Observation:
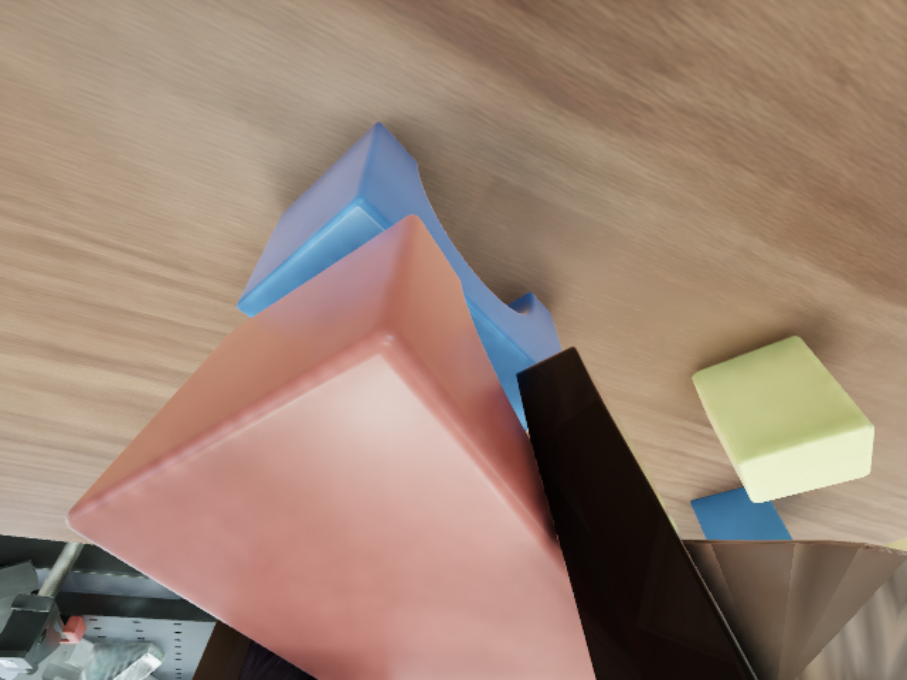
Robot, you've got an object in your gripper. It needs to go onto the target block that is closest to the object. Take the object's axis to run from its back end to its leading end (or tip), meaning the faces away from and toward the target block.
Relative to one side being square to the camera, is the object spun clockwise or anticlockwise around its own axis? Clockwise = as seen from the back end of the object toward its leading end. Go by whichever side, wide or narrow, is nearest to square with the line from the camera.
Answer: Anticlockwise

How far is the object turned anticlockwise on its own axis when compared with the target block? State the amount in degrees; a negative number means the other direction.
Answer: -8

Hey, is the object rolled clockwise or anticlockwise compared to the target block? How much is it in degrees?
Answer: Clockwise, 8°

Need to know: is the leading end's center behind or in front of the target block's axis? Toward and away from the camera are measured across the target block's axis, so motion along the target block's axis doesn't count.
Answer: In front

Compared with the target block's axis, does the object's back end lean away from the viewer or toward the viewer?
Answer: Toward

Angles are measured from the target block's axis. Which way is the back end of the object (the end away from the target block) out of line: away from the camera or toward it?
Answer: Toward it

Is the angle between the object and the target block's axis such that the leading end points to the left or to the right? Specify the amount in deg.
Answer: Right, 1°
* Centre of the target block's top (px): (431, 366)
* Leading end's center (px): (447, 432)
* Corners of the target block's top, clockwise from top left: (229, 309), (359, 193), (582, 409), (469, 458)
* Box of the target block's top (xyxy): [229, 193, 582, 458]
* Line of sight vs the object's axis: 41°
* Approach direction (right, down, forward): [-0.03, -0.71, 0.71]
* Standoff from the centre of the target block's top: 15.1 mm
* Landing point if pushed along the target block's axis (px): (445, 358)
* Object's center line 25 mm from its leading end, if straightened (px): (452, 627)
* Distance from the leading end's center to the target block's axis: 3.2 mm
